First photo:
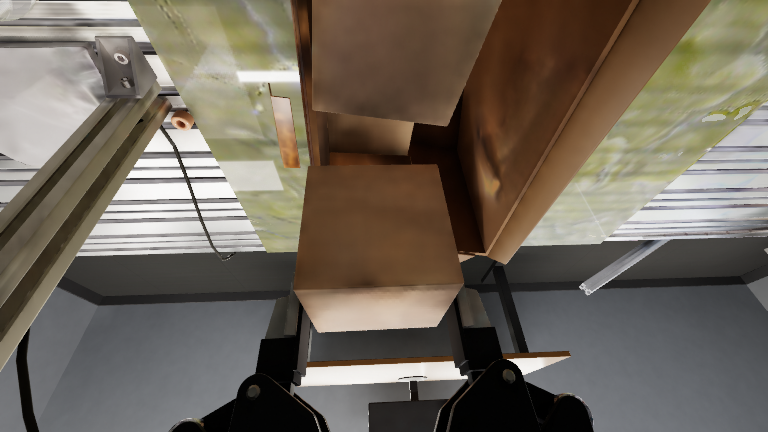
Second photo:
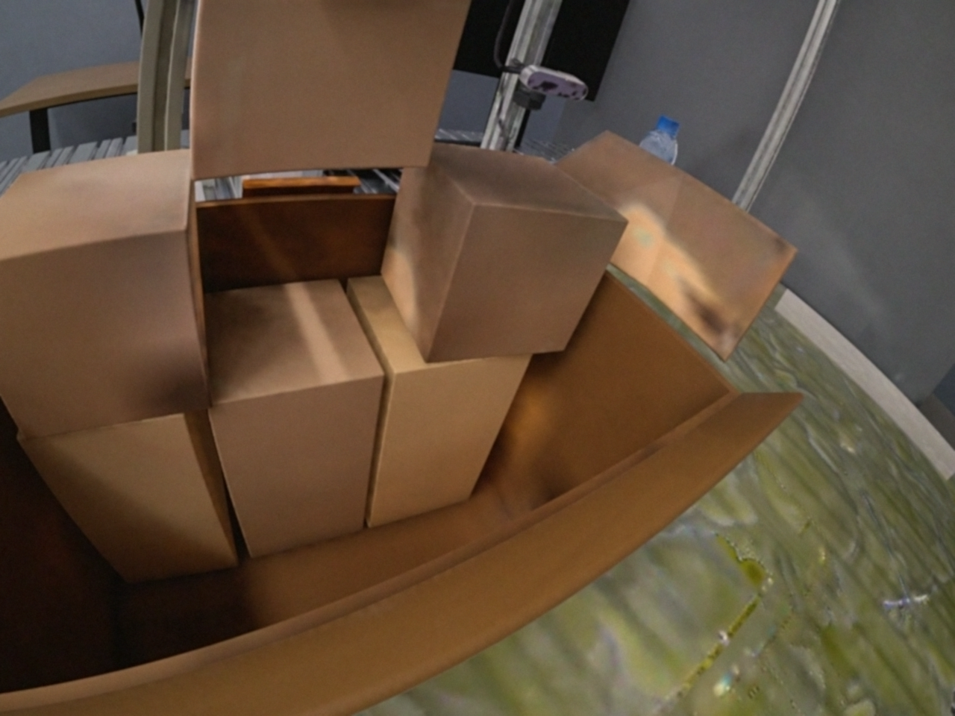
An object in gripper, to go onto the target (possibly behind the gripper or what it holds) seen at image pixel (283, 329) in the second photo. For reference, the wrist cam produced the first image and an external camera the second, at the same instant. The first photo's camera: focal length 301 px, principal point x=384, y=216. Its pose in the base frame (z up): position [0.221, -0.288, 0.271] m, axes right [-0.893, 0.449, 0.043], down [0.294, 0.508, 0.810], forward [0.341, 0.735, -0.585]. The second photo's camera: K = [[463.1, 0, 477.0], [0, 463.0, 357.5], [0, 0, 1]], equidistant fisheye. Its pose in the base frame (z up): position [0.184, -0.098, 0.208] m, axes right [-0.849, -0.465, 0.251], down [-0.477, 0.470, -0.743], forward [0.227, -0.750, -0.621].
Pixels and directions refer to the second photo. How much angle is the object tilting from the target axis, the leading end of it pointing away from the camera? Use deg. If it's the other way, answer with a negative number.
1.0
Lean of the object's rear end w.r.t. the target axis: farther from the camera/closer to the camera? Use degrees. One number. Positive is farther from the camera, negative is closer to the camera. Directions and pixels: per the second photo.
-1.0
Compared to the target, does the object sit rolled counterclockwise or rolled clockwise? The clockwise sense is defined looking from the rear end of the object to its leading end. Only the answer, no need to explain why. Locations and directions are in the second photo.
Counterclockwise
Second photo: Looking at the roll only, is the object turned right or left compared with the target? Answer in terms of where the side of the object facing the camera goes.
Right
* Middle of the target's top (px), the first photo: x=371, y=121
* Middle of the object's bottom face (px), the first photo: x=373, y=202
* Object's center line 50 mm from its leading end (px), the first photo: x=377, y=296
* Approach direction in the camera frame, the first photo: [-0.04, -0.81, 0.59]
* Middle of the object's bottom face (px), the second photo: x=292, y=134
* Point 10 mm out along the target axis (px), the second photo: x=283, y=305
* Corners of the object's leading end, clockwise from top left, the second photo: x=189, y=115, x=354, y=109, x=429, y=169, x=191, y=182
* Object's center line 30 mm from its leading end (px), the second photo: x=306, y=23
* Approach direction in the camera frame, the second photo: [-0.25, 0.74, 0.62]
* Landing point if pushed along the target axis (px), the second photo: x=283, y=329
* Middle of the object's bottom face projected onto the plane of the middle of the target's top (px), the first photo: x=371, y=121
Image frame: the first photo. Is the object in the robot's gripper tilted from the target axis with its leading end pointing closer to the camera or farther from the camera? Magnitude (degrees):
Closer, 0.9°
